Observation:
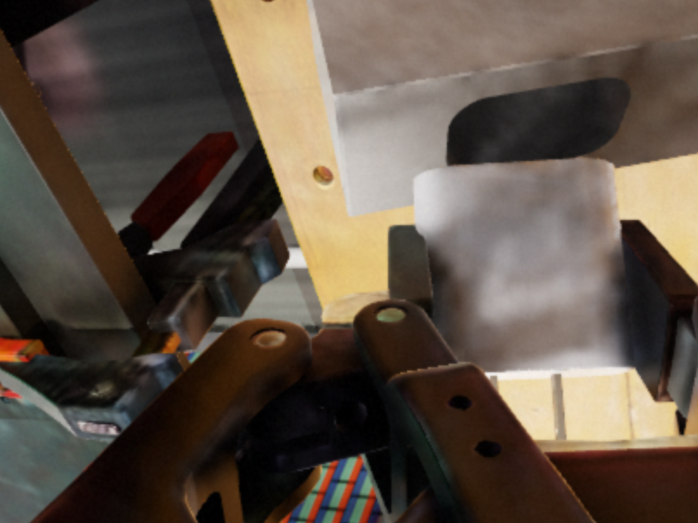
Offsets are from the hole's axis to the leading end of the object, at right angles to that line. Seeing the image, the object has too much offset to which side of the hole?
The left
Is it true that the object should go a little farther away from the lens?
Yes
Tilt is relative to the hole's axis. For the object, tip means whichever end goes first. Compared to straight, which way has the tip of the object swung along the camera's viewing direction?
Toward the camera
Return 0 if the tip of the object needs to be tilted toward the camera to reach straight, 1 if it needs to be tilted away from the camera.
1
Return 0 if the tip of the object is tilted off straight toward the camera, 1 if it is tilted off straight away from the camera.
0
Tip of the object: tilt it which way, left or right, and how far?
15° to the left
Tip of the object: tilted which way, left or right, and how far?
15° to the right
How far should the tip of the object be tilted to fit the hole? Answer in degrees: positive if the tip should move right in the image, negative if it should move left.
-15°
